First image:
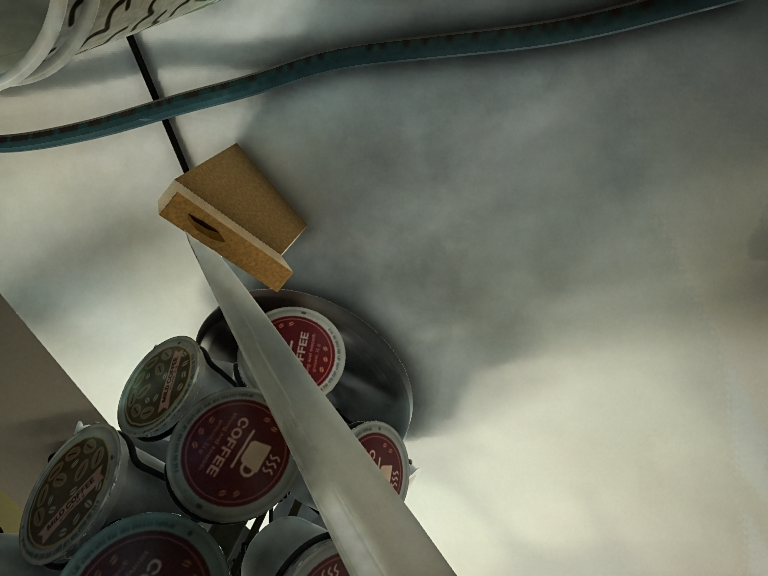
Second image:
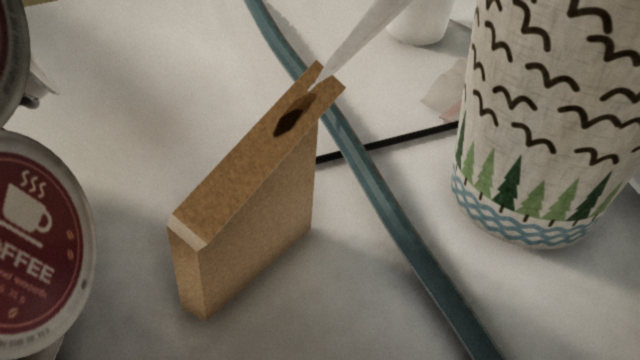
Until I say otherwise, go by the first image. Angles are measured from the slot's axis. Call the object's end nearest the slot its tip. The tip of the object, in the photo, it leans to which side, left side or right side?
left
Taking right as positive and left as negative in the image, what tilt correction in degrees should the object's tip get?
4°
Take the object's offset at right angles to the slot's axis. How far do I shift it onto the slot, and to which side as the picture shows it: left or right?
2.9 mm to the right
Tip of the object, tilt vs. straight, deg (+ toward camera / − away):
4°
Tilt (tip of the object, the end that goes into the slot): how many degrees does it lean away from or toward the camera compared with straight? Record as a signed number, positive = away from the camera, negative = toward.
-4°
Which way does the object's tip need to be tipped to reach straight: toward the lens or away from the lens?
Away from the lens, by 4°.
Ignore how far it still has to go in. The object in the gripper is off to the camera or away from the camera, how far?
To the camera, 2.4 mm.
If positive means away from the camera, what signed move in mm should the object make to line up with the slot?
+2.4 mm
